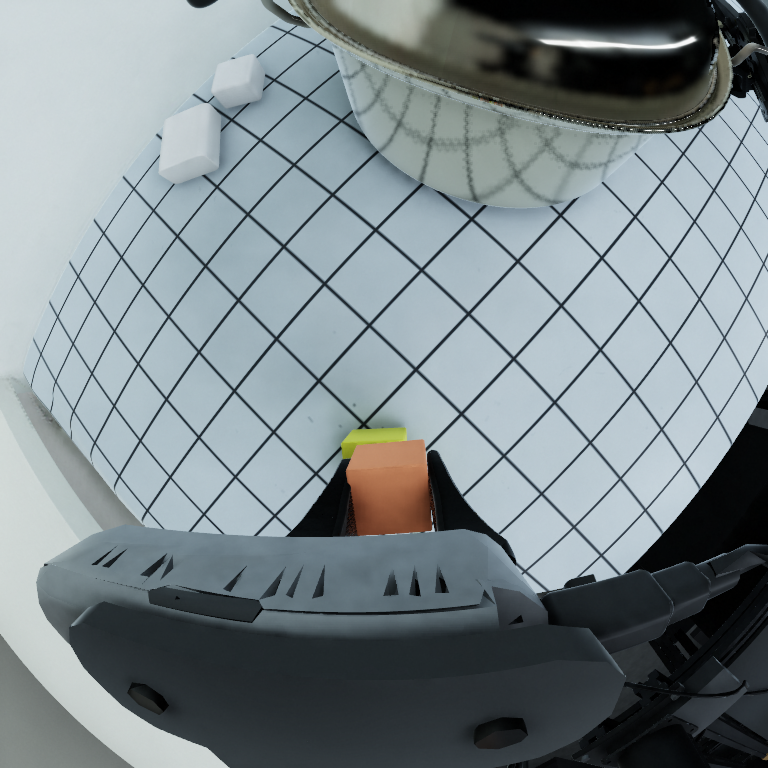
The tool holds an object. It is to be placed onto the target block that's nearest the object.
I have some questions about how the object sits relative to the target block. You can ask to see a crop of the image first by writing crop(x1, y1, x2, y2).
crop(270, 360, 470, 560)
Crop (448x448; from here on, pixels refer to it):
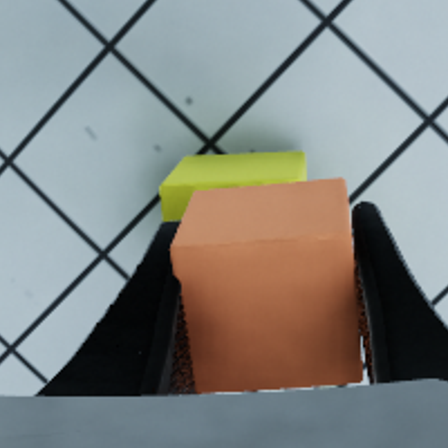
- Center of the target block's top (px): (233,251)
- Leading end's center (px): (276,251)
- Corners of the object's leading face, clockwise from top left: (192,189), (345,175), (357,309), (212,320)
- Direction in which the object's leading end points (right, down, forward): [0.07, -0.17, 0.98]
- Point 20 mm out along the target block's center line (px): (223,280)
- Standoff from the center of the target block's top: 8 mm
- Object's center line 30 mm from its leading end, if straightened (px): (265,299)
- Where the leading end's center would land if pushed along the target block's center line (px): (278,241)

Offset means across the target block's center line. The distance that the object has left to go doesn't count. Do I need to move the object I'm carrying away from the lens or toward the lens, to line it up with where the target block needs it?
I need to move it away from the lens.

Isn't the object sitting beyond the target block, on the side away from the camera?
No

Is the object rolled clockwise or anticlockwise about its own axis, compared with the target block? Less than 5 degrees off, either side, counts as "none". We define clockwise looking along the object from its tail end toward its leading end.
none

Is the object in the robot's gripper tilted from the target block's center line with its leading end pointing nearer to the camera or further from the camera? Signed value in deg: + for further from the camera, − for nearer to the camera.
-4.5

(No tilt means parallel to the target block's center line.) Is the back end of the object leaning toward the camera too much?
No

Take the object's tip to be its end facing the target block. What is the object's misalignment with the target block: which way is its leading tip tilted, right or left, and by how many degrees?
Left, 2.8 degrees

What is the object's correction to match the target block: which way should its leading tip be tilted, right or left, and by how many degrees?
Right, 2.8 degrees
